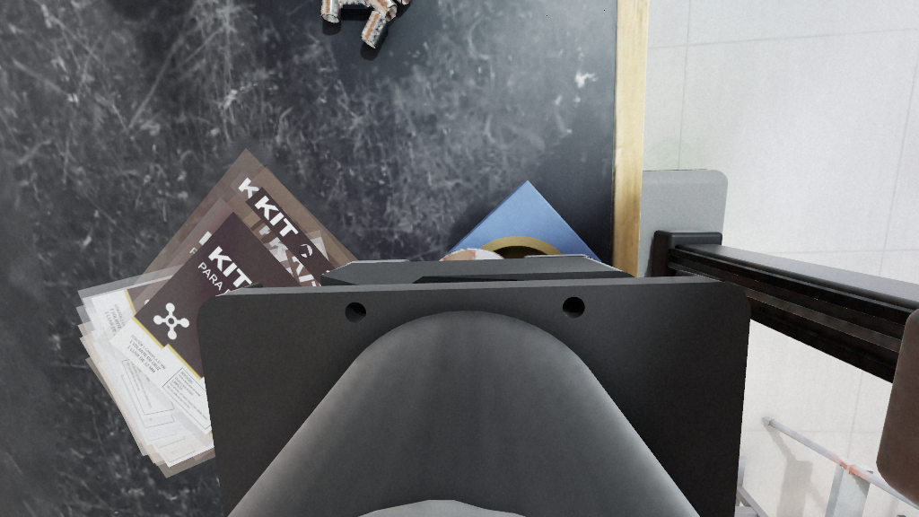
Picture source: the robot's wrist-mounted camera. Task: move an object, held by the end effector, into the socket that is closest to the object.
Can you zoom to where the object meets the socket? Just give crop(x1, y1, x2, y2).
crop(370, 140, 650, 420)
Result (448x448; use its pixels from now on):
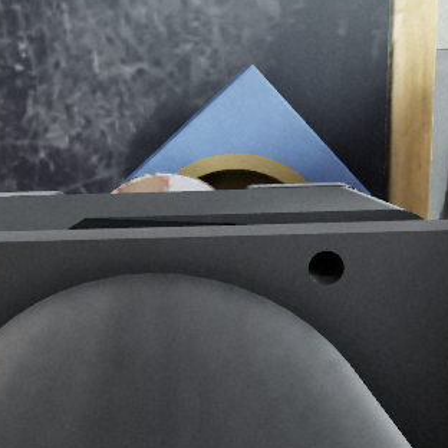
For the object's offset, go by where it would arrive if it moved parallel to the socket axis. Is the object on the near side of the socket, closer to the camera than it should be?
Yes
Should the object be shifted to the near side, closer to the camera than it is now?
No
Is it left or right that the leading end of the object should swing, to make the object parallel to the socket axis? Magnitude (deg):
right, 2 degrees
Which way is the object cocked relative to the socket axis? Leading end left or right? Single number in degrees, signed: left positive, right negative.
2
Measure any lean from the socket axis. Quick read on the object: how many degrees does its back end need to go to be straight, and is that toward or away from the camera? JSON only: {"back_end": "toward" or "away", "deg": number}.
{"back_end": "away", "deg": 5}
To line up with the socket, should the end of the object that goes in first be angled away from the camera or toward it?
toward
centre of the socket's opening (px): (234,254)
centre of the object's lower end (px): (164,251)
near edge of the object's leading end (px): (157,171)
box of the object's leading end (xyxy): [85, 171, 244, 328]
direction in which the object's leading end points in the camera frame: [0.06, -0.09, 0.99]
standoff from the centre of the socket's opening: 5.9 mm
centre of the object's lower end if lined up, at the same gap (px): (235,259)
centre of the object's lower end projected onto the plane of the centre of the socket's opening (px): (165,246)
